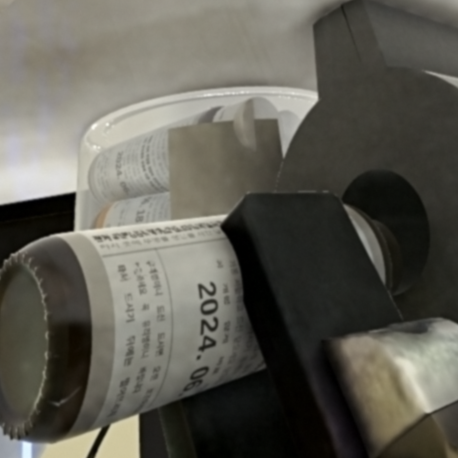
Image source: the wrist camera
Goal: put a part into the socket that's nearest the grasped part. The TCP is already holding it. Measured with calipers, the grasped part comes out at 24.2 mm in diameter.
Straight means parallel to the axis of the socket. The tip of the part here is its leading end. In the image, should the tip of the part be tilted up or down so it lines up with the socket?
down
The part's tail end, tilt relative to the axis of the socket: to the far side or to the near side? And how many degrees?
0°
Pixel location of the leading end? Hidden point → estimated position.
(371, 259)
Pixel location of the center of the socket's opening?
(380, 230)
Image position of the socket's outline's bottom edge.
(389, 296)
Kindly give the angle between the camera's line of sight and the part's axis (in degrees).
40°
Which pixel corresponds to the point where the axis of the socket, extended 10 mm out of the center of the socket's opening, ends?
(349, 233)
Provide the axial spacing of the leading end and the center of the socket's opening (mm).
3 mm
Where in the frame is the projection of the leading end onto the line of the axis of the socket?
(370, 231)
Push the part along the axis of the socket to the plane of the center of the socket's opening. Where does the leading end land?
(381, 258)
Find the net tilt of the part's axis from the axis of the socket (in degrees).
2°
